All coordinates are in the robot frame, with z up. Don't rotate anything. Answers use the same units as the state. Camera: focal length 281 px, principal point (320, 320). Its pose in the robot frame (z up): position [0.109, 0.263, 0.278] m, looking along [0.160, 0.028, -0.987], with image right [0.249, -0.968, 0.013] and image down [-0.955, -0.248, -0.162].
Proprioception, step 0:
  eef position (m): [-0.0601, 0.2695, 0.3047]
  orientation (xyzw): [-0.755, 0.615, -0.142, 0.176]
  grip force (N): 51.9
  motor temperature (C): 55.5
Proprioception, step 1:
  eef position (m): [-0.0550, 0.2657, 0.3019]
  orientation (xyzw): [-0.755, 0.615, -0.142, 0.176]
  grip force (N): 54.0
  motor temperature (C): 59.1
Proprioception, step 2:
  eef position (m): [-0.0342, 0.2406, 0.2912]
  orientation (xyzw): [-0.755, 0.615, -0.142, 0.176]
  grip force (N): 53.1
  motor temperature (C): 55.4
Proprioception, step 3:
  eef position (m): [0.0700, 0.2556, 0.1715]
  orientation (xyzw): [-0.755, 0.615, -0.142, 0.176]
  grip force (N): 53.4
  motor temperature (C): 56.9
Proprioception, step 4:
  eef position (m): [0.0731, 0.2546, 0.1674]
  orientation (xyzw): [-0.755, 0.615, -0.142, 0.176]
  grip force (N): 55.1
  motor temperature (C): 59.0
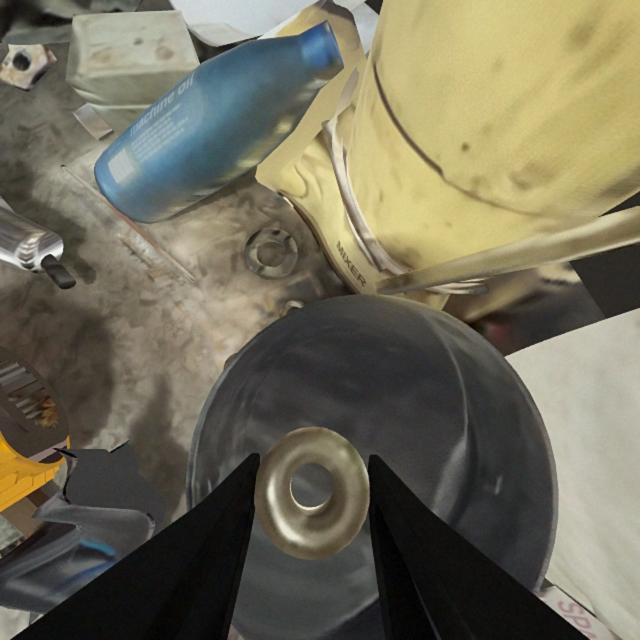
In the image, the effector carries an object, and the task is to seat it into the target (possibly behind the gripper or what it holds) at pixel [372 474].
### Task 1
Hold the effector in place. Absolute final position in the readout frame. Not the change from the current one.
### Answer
[0.0731, 0.2546, 0.1674]

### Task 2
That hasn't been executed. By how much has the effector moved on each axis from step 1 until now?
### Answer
[0.1281, -0.0111, -0.1345]
